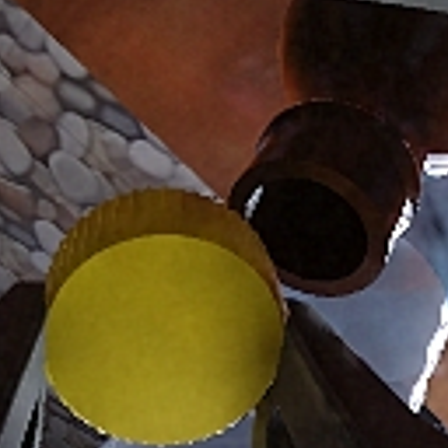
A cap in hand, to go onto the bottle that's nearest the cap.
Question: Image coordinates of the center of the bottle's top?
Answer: (306, 231)
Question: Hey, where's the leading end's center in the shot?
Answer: (160, 296)
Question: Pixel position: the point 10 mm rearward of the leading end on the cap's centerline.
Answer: (163, 331)
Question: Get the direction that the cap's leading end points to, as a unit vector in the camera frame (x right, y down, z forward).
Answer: [0.02, -0.34, 0.94]
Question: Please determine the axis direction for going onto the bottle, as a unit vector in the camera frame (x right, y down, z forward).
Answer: [0.50, -0.58, 0.64]
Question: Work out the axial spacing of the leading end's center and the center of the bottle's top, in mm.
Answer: 21.0
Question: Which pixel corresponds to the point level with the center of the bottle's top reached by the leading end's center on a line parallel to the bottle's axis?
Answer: (225, 205)
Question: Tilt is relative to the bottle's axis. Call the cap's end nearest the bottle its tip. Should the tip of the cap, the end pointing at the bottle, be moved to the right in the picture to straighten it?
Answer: Yes
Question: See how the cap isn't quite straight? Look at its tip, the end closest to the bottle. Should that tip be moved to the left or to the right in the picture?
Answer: Right
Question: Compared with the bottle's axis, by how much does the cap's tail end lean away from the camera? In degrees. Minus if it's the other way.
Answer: -31
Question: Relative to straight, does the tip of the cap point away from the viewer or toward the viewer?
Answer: away
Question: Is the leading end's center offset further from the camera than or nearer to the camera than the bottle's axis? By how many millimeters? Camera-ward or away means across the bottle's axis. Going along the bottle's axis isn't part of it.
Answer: 4.6 mm further
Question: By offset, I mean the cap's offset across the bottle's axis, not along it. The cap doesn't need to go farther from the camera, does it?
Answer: No, it doesn't.
